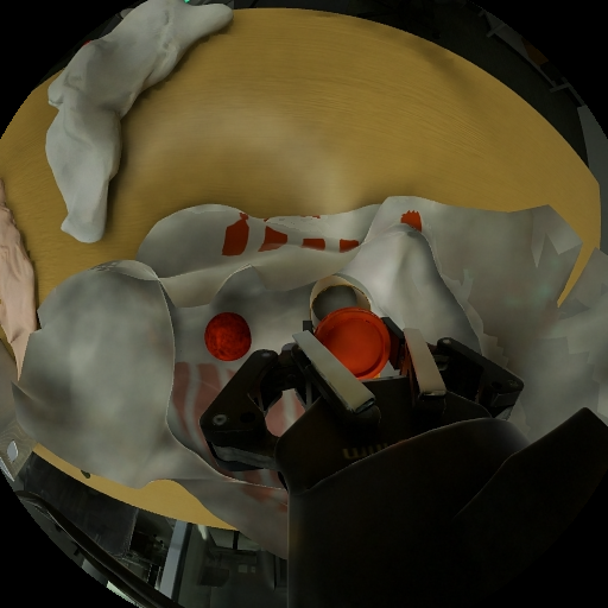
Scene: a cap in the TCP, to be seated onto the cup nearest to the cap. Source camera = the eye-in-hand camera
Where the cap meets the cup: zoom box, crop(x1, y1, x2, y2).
crop(270, 270, 440, 440)
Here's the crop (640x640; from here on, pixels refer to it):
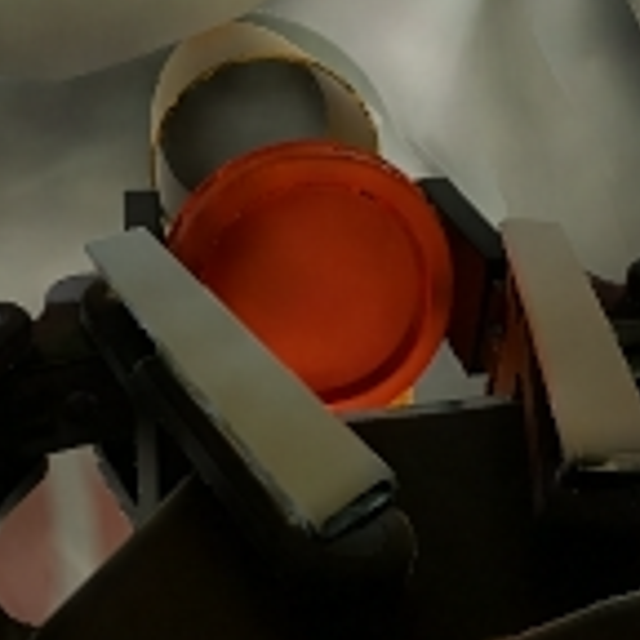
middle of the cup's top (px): [268, 169]
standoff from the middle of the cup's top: 22 mm
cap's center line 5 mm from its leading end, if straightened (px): [314, 299]
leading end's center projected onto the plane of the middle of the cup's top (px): [277, 238]
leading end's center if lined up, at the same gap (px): [298, 209]
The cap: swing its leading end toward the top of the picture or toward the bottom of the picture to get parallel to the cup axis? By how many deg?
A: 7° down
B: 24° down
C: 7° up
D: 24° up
C
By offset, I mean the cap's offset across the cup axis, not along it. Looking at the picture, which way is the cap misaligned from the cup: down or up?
Down
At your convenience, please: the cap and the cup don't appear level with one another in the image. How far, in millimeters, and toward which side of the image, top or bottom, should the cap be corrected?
Toward the top, 15 mm
